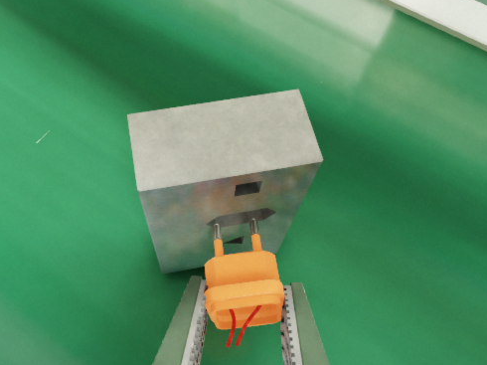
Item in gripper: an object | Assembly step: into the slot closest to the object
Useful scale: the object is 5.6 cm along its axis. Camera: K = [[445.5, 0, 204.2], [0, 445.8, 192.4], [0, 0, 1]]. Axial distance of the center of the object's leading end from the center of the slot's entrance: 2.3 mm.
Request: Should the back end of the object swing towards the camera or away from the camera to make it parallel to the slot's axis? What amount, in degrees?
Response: away, 9°
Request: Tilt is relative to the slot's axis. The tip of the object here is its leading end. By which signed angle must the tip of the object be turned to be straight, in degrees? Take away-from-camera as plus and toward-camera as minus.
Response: -9°
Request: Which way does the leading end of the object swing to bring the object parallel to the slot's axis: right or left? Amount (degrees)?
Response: left, 5°
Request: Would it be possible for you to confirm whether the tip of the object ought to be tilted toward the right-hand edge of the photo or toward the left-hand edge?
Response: It ought to be tilted toward the left-hand edge.
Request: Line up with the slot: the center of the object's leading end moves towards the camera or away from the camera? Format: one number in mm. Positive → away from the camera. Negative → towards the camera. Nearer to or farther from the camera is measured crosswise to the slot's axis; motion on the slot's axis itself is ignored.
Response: 4
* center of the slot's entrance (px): (241, 218)
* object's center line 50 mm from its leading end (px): (248, 326)
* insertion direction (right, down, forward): [-0.18, -0.89, 0.42]
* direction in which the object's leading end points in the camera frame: [-0.08, -0.83, 0.55]
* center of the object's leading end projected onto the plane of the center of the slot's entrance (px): (233, 217)
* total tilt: 10°
